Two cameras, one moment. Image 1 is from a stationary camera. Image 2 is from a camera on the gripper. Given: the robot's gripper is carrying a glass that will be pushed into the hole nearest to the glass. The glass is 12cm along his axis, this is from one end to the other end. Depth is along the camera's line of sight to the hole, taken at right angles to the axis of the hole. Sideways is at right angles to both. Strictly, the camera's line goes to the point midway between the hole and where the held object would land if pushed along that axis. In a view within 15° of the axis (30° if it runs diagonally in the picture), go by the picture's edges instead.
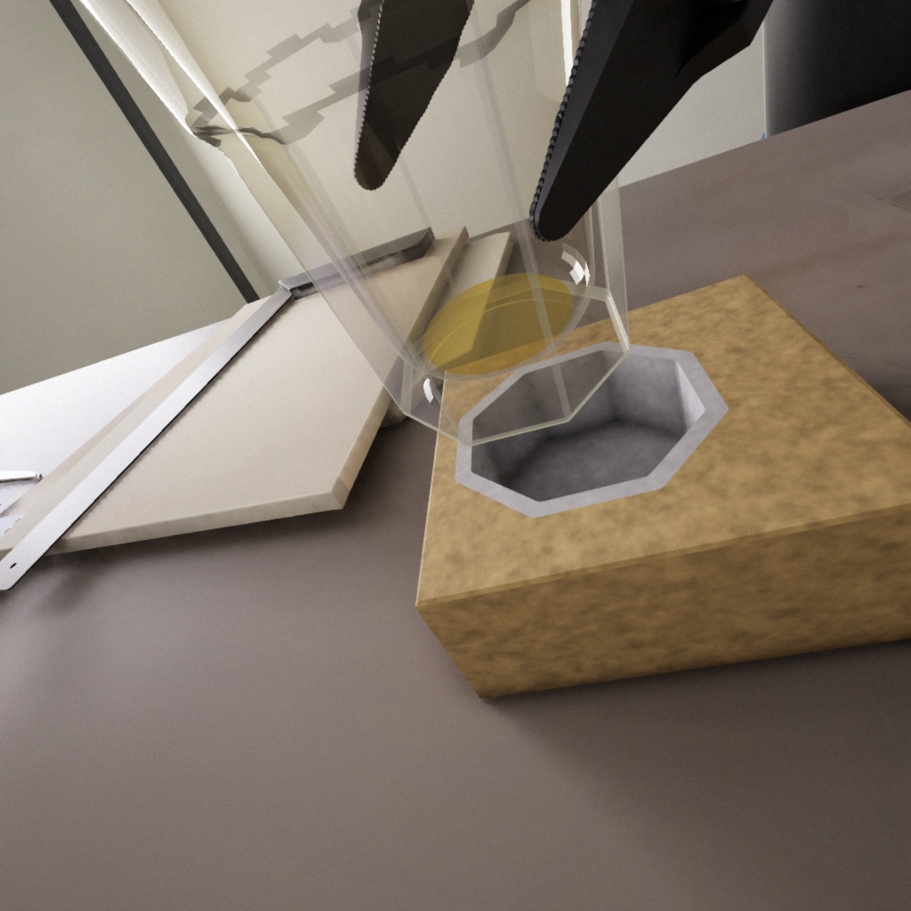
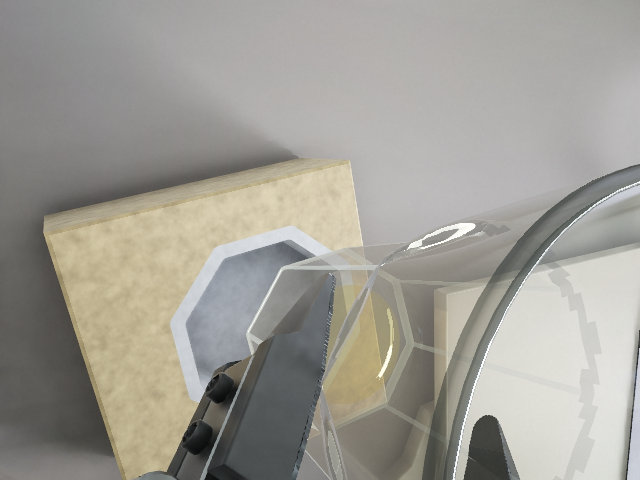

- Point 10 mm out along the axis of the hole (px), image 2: [284, 335]
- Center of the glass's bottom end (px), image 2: [333, 338]
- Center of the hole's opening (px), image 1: [575, 415]
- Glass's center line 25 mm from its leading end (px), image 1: [479, 277]
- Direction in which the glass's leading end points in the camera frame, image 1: [0.34, 0.62, 0.71]
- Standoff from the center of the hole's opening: 23.7 mm
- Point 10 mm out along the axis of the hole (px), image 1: [566, 387]
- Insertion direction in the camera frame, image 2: [-0.46, -0.16, 0.87]
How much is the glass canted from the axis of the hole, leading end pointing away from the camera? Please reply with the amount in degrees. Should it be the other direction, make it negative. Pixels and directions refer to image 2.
9
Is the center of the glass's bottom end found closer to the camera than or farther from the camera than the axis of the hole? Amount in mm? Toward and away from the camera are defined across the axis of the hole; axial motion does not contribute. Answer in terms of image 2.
8.6 mm farther
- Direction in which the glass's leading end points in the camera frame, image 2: [-0.40, 0.01, 0.92]
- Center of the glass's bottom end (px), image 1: [508, 357]
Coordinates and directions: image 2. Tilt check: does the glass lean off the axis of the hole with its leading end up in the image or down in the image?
Down
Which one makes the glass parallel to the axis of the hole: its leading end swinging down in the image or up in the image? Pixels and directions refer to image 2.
Up
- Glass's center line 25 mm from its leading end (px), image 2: [367, 351]
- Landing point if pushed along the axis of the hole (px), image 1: [532, 424]
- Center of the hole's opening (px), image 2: [274, 327]
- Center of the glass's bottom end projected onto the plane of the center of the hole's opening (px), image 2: [303, 318]
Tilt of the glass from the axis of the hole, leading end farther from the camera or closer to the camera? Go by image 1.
Farther
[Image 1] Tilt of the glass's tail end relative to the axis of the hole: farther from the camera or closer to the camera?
Closer
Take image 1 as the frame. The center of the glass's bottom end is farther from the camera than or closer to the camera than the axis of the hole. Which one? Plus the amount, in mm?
2.1 mm farther
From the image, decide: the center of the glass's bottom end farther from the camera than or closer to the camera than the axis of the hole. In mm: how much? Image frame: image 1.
2.1 mm farther
